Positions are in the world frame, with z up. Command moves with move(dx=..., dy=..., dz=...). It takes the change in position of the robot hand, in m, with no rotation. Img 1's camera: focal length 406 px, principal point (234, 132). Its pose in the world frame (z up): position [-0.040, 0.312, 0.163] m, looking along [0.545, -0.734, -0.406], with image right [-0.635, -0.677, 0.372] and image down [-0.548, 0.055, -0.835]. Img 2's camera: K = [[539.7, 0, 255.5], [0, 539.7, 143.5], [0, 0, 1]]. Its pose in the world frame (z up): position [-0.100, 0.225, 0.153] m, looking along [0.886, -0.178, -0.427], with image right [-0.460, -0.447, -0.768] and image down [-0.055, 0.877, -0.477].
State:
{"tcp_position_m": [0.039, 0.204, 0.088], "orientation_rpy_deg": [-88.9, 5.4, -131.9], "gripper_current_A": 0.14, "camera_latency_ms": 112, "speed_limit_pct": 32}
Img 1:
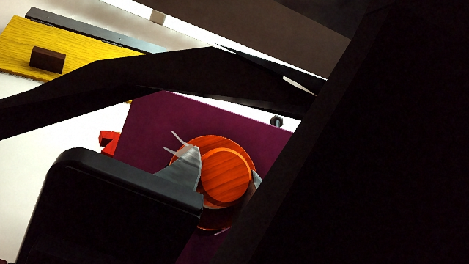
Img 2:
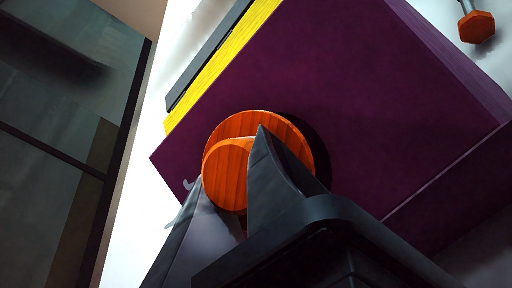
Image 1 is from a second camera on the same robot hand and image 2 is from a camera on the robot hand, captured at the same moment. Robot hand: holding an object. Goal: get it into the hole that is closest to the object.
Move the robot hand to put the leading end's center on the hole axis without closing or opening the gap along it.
move(dx=-0.001, dy=0.001, dz=-0.001)
